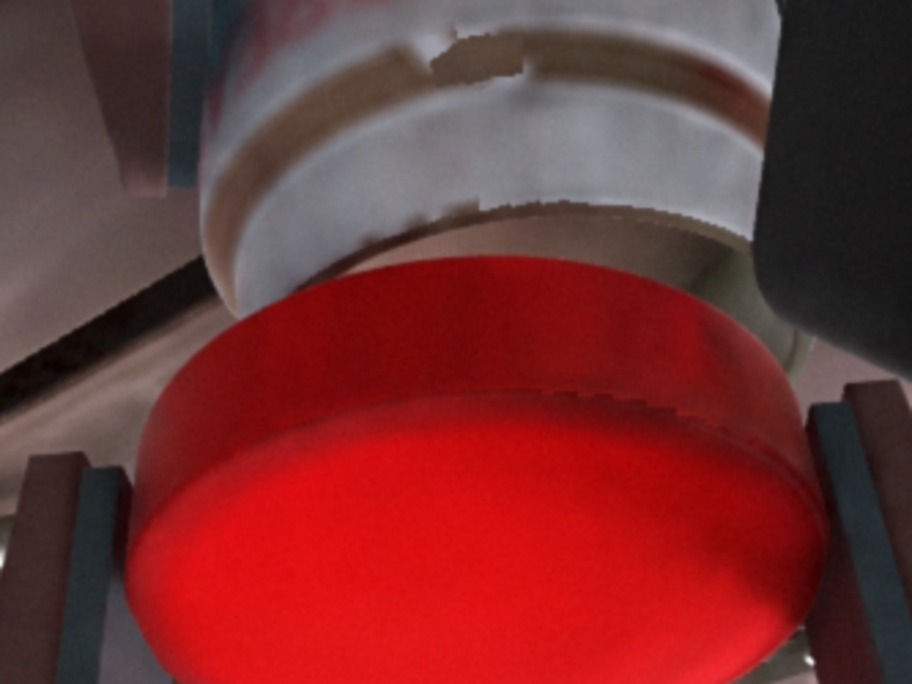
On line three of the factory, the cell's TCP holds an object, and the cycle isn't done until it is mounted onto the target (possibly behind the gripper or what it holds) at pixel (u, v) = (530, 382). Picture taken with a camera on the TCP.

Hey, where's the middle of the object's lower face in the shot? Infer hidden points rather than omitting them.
(474, 482)
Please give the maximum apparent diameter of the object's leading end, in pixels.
665 px
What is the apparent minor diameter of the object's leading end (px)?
385 px
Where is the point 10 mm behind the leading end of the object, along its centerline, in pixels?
(481, 582)
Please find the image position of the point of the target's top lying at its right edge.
(816, 349)
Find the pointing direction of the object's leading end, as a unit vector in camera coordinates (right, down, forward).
[-0.08, -0.80, 0.59]
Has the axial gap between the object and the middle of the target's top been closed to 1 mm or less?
No
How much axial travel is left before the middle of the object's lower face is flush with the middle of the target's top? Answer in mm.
9.2 mm
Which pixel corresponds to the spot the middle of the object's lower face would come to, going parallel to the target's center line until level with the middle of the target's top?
(464, 389)
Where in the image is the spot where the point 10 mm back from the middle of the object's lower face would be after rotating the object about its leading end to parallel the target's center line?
(485, 590)
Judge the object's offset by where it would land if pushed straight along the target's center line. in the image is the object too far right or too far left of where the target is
too far left
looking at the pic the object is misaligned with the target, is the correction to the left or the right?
to the right
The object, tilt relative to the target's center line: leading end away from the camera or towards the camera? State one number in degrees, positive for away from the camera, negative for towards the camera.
9
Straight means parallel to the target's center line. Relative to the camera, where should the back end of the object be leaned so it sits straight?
Away from the camera
